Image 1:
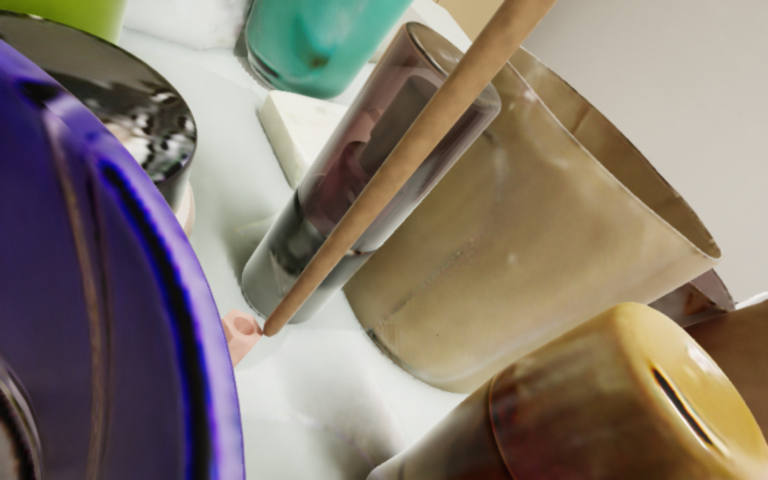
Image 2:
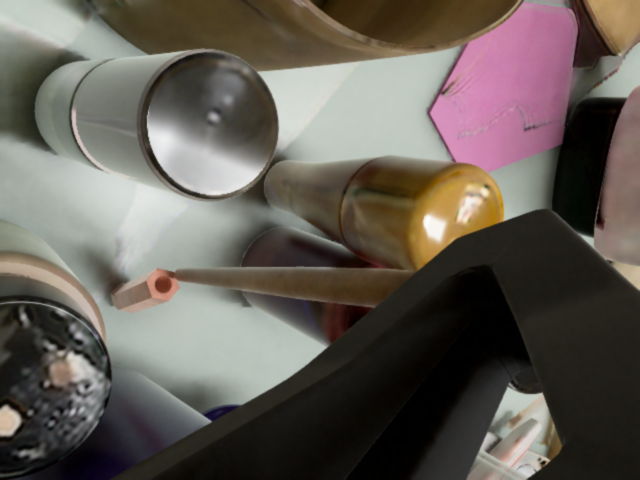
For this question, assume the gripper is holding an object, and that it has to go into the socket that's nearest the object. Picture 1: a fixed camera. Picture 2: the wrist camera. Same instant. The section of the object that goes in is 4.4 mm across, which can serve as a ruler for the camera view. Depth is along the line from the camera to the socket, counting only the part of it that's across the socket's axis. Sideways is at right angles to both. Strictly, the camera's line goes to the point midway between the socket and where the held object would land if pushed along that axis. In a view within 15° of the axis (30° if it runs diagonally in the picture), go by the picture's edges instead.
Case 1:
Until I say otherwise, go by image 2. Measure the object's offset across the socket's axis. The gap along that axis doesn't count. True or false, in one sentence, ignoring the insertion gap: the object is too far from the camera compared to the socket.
True, it is too far from the camera.

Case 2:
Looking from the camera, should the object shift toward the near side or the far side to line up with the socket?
Near side

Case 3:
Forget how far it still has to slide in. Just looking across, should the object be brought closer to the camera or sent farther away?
closer

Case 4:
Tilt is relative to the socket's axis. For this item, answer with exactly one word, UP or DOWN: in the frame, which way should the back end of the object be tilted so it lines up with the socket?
UP

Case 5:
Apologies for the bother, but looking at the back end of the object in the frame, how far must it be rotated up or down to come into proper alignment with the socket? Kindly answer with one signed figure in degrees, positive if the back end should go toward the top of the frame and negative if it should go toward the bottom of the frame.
+8°

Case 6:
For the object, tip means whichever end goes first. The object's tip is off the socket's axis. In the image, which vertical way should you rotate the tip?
Down

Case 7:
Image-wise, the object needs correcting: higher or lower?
Lower

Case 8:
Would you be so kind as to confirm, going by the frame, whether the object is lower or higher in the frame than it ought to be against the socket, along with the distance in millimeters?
Higher, 1 mm

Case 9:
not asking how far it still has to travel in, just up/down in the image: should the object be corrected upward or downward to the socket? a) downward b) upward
a

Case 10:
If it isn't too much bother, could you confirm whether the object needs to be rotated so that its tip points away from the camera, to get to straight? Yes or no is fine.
No

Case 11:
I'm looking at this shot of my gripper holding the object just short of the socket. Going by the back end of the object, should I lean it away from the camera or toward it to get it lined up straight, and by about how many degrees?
Away from the camera, 4°

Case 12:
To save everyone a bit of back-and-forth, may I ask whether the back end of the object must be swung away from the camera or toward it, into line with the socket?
Away
